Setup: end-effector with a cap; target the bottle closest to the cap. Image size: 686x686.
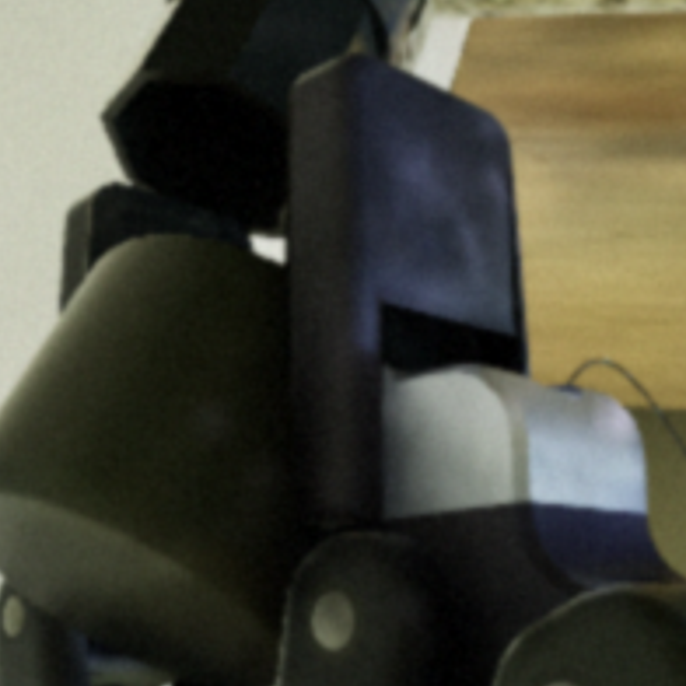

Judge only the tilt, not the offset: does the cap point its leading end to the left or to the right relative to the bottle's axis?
Right
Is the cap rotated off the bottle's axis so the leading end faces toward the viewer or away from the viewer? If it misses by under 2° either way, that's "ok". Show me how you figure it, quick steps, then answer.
If it were straight, the cap would be seen about 62° from end-on
It's seen about 58° from end-on
Its back end leans 62 - 58 = 4° toward the viewer, so its leading end points away from the viewer
=> Away
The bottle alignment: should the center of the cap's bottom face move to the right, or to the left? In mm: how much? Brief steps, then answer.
Leading end at [244, 361], bottle at [212, 159]
Gap along the axis ≈ 23.9 mm
Pushed straight on, it lands at [321, 172]
Its miss has a component of 105.2 px to the right
Scale that way ≈ 9.44 px/mm
Offset = 105.2 / 9.44 = 11.1 mm
=> Left, 11.1 mm
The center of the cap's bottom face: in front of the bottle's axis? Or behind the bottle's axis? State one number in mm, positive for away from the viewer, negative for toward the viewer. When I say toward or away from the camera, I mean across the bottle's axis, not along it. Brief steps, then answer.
Leading end at [244, 361], bottle at [212, 159]
Gap along the axis ≈ 23.9 mm
Pushed straight on, it lands at [321, 172]
Its miss has a component of 33.4 px toward the viewer
Scale that way ≈ 5.83 px/mm
Offset = 33.4 / 5.83 = 5.7 mm
=> -5.7
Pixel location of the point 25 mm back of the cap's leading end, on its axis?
[121, 592]
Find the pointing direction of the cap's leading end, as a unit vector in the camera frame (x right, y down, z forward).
[0.36, -0.65, 0.67]
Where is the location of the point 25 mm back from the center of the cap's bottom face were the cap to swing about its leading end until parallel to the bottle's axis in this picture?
[142, 608]
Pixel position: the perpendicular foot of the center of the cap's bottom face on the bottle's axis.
[124, 337]
